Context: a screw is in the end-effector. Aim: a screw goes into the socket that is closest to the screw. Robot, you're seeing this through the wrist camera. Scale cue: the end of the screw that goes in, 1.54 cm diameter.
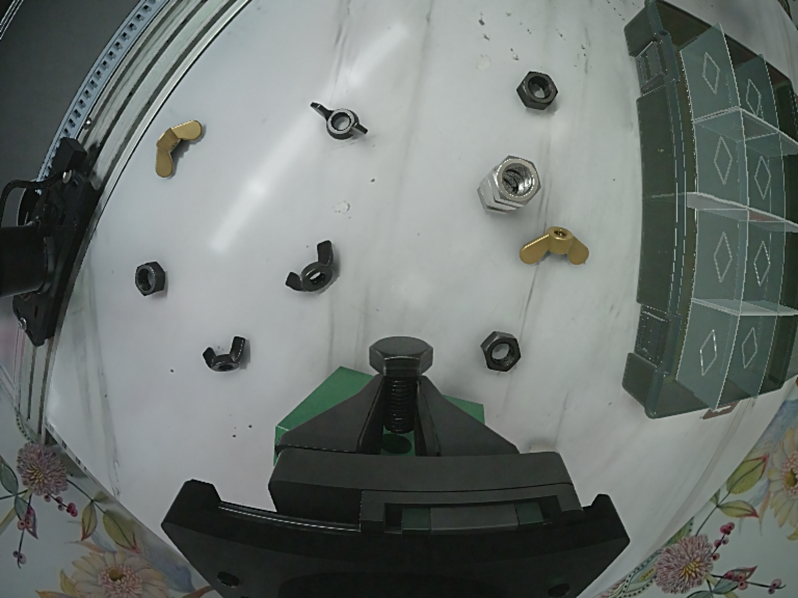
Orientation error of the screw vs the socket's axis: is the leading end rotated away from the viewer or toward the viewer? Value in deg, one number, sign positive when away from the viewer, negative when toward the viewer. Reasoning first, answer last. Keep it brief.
Leading end at (400, 425)
30 mm back along its center line: (401, 366)
If it were straight, that would be at (415, 366)
The difference has a component of 1.7 px toward the viewer
At about 0.86 px/mm, that's 1.7 / 0.86 = 2.0 mm
Its tail end leans asin(2.0 / 30) = 4° that way, so its leading end points away from the viewer
Final answer: 4
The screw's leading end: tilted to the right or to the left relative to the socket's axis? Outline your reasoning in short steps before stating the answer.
Leading end at (400, 425)
30 mm back along its center line: (401, 366)
If it were straight, that would be at (415, 366)
The difference has a component of 13.4 px to the left
At about 2.38 px/mm, that's 13.4 / 2.38 = 5.6 mm
Its tail end leans asin(5.6 / 30) = 11° that way, so its leading end points to the right
Final answer: Right
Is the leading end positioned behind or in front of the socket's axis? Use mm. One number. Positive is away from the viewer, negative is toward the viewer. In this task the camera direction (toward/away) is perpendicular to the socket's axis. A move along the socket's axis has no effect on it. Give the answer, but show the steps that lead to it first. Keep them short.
Leading end at (400, 425), socket at (394, 443)
Gap along the axis ≈ 11.7 mm
Pushed straight in, it lands at (395, 446)
Its miss has a component of 2.7 px toward the viewer
Scale that way ≈ 1.16 px/mm
Offset = 2.7 / 1.16 = 2.3 mm
Final answer: -2.3
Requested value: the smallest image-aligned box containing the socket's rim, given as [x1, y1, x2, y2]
[377, 433, 412, 454]
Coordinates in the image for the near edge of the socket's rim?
(392, 453)
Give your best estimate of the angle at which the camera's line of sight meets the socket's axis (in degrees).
56 degrees
